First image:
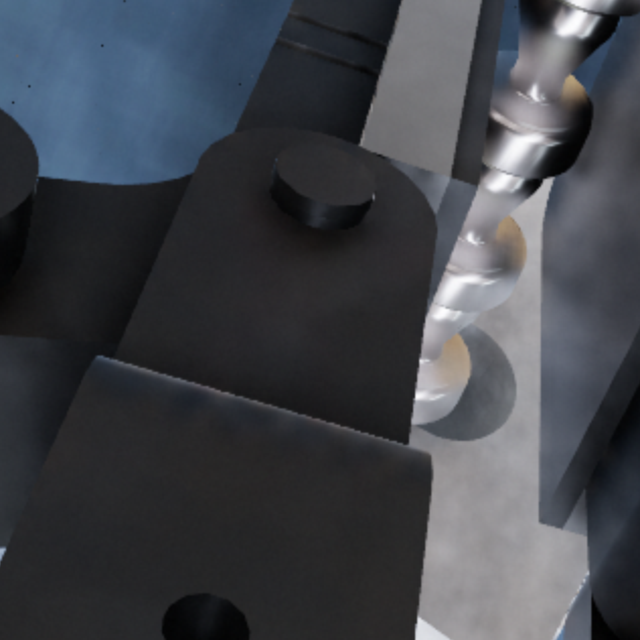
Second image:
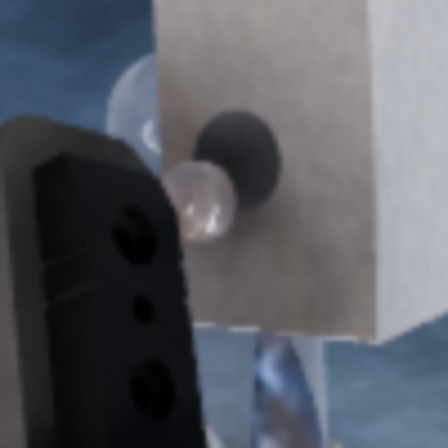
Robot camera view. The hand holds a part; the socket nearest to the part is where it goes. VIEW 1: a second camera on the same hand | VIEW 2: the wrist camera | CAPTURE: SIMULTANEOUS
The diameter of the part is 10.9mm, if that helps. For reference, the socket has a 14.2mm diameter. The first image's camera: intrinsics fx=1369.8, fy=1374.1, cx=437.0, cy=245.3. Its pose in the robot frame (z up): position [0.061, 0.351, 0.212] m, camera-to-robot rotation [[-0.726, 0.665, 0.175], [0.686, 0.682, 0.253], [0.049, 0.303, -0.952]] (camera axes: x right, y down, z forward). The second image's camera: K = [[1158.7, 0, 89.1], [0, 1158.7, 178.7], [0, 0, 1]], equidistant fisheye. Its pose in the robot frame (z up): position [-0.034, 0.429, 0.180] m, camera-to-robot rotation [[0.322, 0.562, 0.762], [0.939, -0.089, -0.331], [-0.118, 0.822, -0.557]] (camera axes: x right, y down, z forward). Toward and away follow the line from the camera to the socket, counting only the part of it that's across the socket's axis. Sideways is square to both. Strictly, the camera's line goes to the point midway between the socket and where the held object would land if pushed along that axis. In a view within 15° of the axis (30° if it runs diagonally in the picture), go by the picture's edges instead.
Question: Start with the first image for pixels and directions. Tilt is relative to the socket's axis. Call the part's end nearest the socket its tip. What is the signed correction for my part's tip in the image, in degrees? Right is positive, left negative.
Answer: -6°
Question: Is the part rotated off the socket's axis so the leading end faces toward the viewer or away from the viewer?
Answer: Toward
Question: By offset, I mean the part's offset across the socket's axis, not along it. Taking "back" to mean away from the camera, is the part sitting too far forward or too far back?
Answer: too far forward
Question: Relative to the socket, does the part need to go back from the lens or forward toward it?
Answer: Back from the lens, 6 mm.
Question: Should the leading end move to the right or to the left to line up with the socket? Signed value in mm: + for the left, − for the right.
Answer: -3
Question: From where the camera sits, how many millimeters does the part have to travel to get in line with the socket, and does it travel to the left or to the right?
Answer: 3 mm, to the right
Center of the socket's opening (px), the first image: [450, 376]
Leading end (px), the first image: [403, 381]
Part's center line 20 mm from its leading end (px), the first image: [468, 235]
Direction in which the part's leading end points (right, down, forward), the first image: [-0.29, 0.69, 0.66]
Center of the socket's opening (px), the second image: [236, 161]
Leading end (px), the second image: [207, 202]
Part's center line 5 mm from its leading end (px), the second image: [183, 201]
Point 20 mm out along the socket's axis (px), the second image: [151, 171]
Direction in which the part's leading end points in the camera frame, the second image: [0.72, 0.04, 0.70]
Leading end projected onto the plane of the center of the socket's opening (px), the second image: [217, 200]
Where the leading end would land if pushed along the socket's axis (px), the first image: [395, 394]
